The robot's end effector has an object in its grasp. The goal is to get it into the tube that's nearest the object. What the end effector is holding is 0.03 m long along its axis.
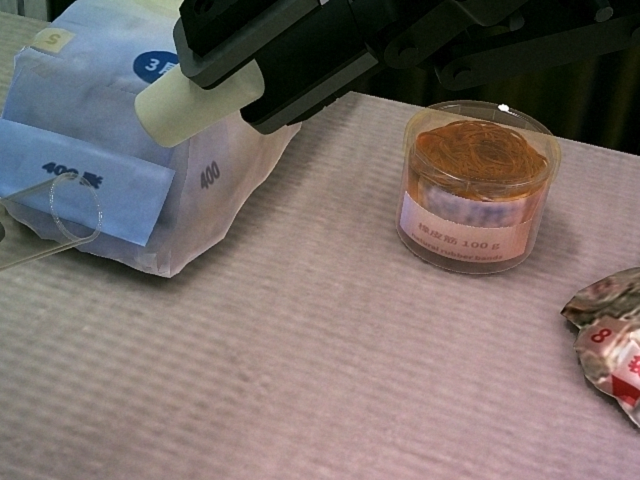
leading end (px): [153, 122]
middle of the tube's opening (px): [78, 207]
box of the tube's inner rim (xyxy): [54, 176, 100, 237]
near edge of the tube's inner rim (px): [58, 215]
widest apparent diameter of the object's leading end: 63 px
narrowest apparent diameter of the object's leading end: 27 px
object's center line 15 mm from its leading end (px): [197, 92]
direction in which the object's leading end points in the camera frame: [-0.81, 0.46, 0.37]
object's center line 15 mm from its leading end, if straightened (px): [198, 104]
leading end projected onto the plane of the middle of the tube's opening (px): [59, 160]
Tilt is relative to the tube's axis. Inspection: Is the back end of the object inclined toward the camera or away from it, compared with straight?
The back end is inclined 9° away from the camera.
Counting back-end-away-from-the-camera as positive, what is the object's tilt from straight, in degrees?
9 degrees
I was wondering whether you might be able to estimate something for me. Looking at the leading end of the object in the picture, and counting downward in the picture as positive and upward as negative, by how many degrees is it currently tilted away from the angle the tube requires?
+11°
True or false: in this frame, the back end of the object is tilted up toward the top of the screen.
True
